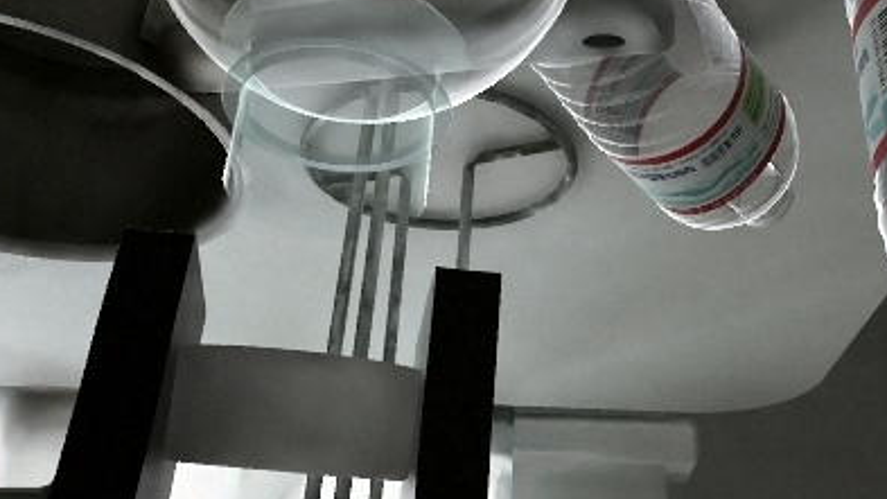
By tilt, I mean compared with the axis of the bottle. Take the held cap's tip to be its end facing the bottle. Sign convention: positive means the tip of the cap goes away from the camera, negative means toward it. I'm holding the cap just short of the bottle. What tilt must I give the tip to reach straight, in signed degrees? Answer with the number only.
15.0
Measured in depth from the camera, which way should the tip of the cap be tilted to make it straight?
Away from the camera
